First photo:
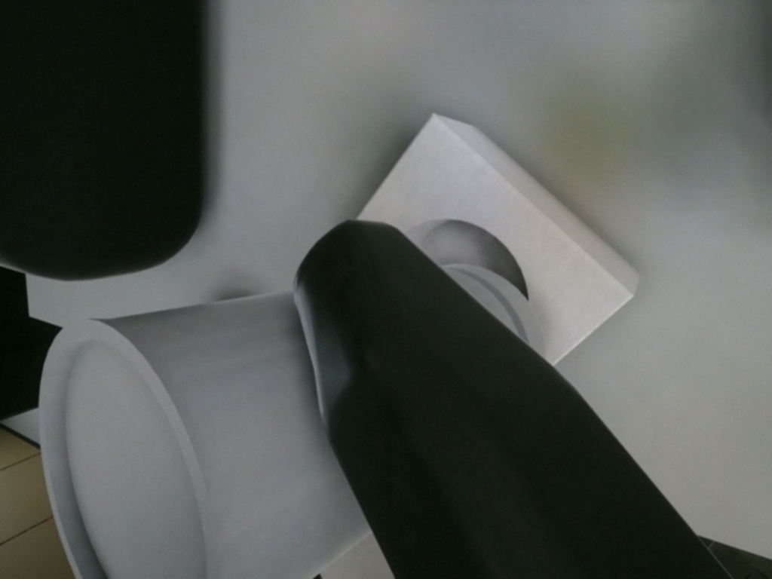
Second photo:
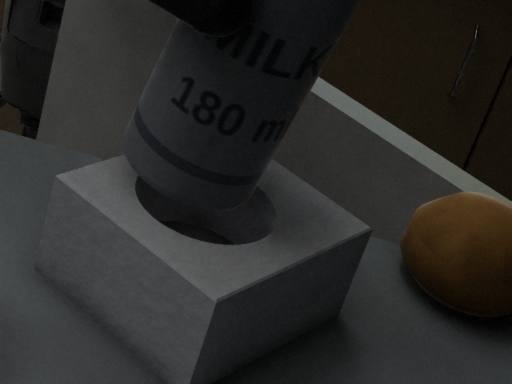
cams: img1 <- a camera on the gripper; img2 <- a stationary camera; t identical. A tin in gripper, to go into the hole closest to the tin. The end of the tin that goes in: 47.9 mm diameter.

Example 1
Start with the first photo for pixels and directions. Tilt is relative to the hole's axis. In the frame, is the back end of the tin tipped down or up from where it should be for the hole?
up

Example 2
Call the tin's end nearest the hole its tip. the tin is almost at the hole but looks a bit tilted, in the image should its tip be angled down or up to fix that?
its tip should be angled up.

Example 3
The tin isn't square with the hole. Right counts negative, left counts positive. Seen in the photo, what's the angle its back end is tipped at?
9°

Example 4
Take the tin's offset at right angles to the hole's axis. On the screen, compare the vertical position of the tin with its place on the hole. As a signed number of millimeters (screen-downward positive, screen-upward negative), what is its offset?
+12 mm

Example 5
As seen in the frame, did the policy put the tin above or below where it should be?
Below

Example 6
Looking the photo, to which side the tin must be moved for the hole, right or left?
Left

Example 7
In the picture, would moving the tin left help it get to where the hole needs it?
Yes

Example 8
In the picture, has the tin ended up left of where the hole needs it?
No
